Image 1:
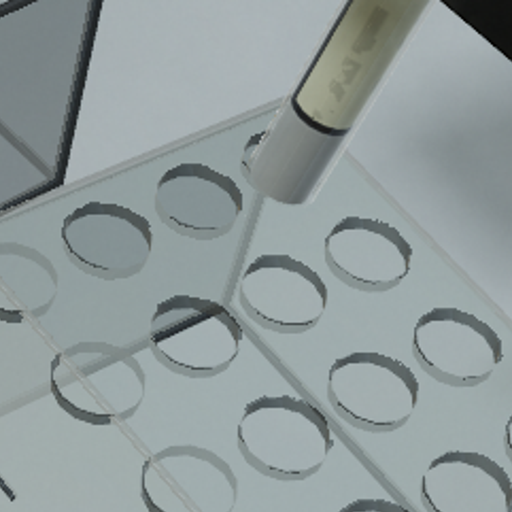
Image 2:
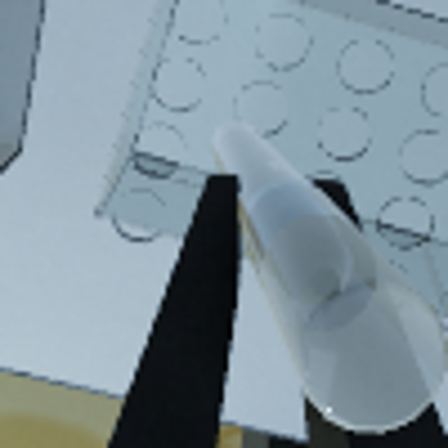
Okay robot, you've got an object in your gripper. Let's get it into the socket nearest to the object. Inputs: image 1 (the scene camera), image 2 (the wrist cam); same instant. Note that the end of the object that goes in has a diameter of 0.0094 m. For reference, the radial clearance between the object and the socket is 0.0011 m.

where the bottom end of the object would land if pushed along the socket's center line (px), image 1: (249, 281)
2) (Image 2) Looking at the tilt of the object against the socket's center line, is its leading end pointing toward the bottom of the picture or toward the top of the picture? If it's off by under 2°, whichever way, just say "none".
down
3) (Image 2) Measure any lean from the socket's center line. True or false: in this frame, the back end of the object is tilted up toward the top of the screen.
True
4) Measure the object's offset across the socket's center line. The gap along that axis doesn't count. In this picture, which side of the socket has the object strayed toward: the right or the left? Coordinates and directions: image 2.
It has strayed toward the left.
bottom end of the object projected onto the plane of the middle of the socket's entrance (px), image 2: (241, 119)
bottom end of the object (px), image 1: (280, 181)
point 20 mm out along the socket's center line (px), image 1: (320, 183)
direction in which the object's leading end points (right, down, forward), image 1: [-0.43, 0.60, 0.67]
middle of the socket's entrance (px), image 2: (261, 109)
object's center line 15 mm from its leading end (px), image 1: (333, 93)
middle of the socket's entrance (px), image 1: (284, 290)
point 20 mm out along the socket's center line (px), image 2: (257, 135)
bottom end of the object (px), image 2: (235, 144)
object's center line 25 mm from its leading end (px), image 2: (245, 159)
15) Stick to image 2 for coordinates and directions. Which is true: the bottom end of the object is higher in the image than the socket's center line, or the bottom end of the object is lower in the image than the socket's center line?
lower
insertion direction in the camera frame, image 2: [0.04, -0.14, 0.99]
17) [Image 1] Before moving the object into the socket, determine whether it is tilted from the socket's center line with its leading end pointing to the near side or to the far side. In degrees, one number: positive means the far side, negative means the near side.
-7
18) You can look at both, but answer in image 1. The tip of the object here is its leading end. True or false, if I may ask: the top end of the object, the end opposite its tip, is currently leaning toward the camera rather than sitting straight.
False
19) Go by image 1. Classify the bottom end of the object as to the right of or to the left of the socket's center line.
left
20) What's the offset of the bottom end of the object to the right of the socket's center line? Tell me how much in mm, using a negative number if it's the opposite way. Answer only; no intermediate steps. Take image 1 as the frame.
-4.8
